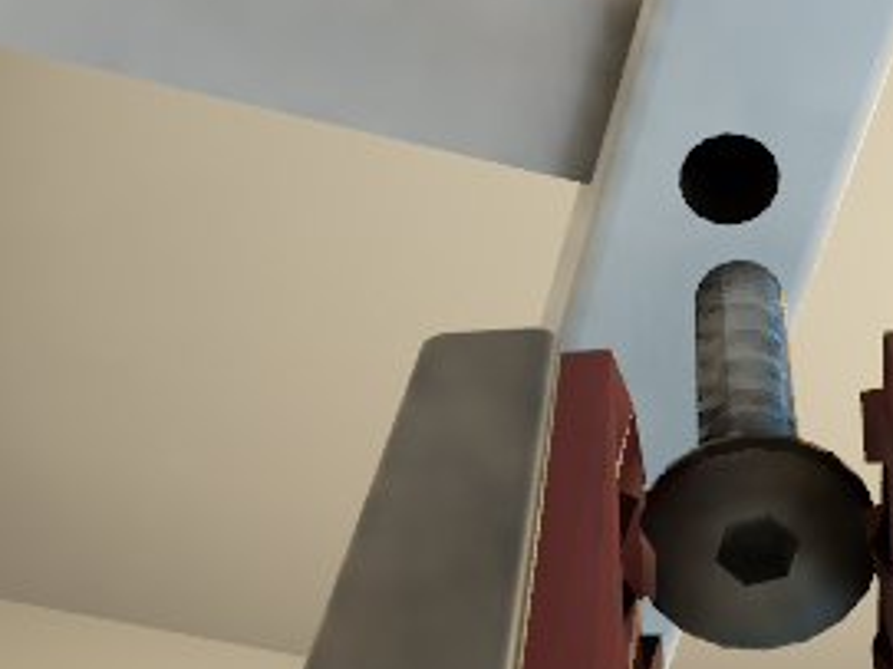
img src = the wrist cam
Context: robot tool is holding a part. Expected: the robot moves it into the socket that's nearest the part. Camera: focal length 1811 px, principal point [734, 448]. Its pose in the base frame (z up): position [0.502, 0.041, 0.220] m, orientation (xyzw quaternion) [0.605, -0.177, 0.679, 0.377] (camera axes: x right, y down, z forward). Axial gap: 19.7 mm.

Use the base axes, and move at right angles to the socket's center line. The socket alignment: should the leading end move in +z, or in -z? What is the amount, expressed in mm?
+z, 1 mm
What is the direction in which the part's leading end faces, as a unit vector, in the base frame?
[0.95, -0.31, 0.05]
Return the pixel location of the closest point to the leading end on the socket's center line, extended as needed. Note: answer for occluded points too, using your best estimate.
[745, 339]
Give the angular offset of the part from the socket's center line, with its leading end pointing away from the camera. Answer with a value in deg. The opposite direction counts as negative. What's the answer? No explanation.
+6
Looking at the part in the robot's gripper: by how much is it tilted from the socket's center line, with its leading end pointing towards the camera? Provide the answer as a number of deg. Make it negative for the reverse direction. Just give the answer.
-6
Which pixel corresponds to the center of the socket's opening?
[729, 179]
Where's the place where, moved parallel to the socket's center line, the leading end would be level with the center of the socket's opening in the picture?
[723, 141]
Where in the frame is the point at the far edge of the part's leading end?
[743, 337]
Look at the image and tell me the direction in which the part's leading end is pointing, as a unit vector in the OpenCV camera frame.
[-0.03, -0.48, 0.88]
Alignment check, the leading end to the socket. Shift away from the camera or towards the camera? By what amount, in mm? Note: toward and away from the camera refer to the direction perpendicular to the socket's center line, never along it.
Away, 3 mm
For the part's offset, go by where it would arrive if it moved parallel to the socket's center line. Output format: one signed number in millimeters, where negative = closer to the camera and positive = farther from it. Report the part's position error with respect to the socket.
-3
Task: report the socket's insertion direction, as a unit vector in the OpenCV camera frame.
[-0.05, -0.56, 0.82]
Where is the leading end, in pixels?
[739, 296]
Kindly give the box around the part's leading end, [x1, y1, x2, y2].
[694, 255, 783, 337]
